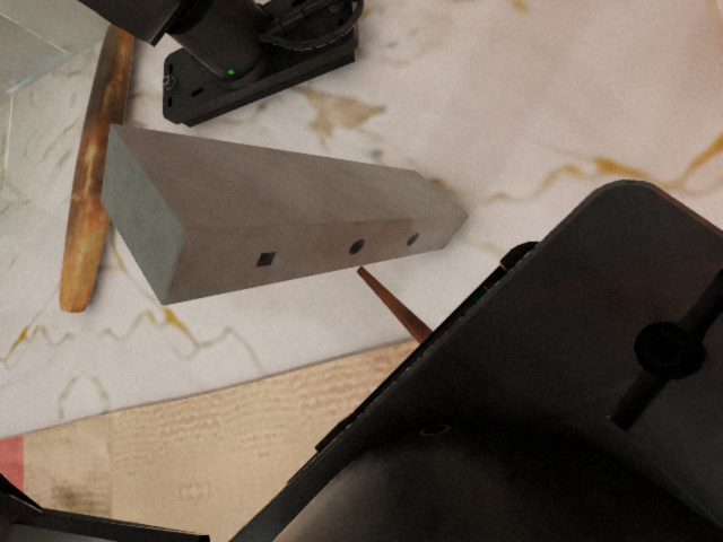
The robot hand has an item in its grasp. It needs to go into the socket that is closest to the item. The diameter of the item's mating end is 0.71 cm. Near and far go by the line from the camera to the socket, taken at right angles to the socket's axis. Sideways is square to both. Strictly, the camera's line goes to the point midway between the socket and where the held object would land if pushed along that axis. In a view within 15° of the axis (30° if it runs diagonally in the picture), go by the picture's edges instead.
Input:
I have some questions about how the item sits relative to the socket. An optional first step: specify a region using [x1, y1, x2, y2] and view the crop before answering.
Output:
[300, 200, 430, 330]
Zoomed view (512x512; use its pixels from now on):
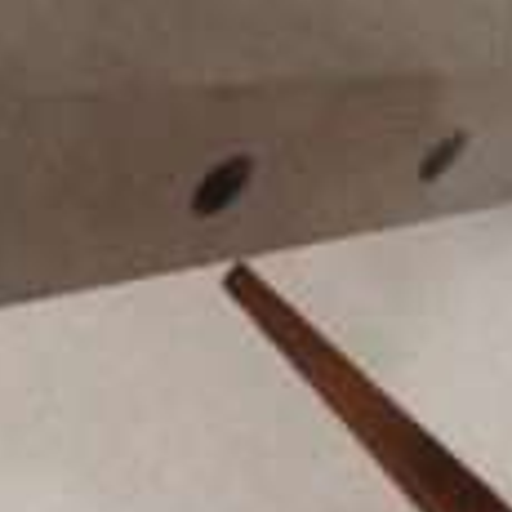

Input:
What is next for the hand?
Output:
Swing the item's rear end 10° closer to the camera, pivoting on its leading end. Move the item 5.6 mm right and 4.5 mm farther from the camera. Then push it straight in.
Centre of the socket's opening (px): (222, 186)
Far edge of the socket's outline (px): (233, 199)
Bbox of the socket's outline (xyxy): [191, 155, 253, 216]
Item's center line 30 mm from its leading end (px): (436, 484)
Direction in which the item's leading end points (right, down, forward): [-0.68, -0.70, 0.22]
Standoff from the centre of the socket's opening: 9.6 mm
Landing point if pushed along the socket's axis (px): (171, 208)
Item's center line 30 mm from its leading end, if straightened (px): (427, 484)
